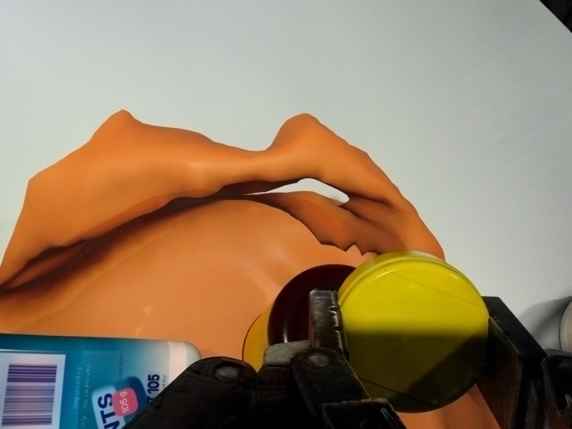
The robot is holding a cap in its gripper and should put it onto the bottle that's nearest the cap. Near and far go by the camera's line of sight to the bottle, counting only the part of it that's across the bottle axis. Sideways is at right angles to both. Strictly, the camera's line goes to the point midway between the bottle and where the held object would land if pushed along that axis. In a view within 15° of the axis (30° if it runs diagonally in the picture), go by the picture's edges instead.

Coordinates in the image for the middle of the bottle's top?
(361, 322)
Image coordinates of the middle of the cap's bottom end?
(403, 321)
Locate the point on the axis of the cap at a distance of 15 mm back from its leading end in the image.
(414, 340)
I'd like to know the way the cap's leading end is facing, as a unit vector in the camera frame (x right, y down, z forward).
[0.02, -0.14, 0.99]
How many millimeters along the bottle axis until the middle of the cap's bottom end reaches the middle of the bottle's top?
22.1 mm
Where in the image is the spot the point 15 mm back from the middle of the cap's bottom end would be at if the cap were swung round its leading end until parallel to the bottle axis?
(425, 312)
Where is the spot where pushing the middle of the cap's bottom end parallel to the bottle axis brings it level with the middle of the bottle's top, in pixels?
(377, 333)
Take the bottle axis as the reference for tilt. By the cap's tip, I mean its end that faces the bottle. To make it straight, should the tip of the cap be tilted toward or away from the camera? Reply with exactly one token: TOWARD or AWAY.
TOWARD
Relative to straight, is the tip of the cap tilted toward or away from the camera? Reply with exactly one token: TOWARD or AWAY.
AWAY
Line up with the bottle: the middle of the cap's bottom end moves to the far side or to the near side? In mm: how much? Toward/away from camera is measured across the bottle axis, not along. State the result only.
near side, 3.2 mm
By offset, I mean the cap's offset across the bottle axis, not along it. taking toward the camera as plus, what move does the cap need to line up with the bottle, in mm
+3.2 mm
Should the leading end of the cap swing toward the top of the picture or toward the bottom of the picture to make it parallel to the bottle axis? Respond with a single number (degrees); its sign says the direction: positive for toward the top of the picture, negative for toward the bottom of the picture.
-19
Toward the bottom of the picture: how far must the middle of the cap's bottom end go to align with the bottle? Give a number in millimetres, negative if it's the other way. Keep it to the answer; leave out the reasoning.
-5.0
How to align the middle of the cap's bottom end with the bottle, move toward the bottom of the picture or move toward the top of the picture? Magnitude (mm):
up, 5.0 mm
